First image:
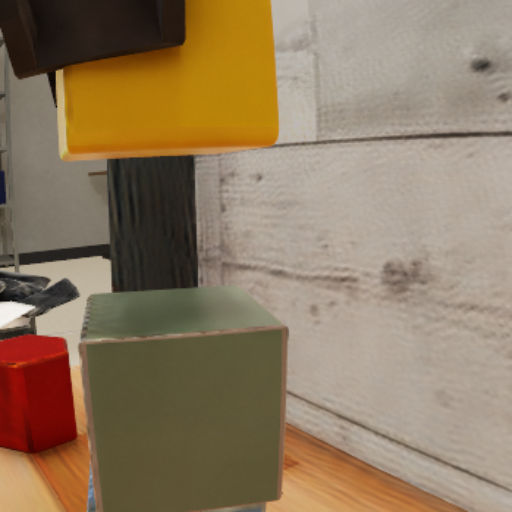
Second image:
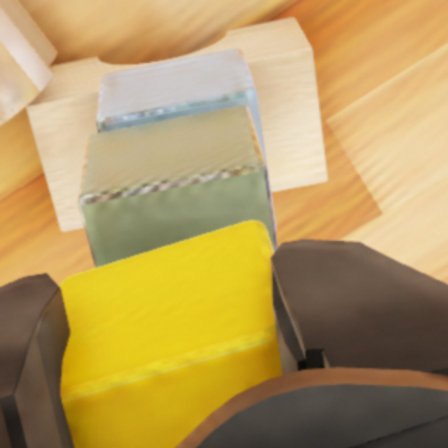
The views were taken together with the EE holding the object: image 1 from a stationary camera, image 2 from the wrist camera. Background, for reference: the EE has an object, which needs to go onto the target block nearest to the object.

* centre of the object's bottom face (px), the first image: (156, 153)
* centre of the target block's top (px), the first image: (174, 307)
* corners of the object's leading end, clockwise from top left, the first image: (66, 154), (282, 145), (217, 154), (59, 162)
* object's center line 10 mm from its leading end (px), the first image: (153, 90)
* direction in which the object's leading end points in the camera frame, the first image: [0.05, 0.98, 0.17]
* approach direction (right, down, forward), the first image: [0.04, 0.99, 0.17]
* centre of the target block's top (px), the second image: (187, 265)
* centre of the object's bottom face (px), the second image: (191, 335)
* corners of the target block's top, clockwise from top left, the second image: (74, 198), (267, 162), (291, 325), (117, 356)
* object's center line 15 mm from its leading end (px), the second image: (195, 397)
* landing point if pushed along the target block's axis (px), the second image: (184, 256)
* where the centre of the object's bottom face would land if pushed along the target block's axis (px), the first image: (163, 308)

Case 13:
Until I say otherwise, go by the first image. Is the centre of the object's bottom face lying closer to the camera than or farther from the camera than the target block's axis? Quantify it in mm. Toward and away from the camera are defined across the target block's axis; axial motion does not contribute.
0.3 mm closer

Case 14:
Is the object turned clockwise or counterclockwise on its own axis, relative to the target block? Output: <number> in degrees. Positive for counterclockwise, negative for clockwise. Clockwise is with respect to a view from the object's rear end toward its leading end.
7.5

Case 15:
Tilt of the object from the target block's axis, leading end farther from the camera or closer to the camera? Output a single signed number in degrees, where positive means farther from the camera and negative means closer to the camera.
0.4

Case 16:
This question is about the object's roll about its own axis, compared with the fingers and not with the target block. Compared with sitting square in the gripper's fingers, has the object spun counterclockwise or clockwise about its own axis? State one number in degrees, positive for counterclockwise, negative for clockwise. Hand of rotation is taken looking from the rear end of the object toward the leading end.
8.5

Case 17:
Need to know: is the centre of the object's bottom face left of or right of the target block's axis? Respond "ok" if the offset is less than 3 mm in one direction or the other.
ok
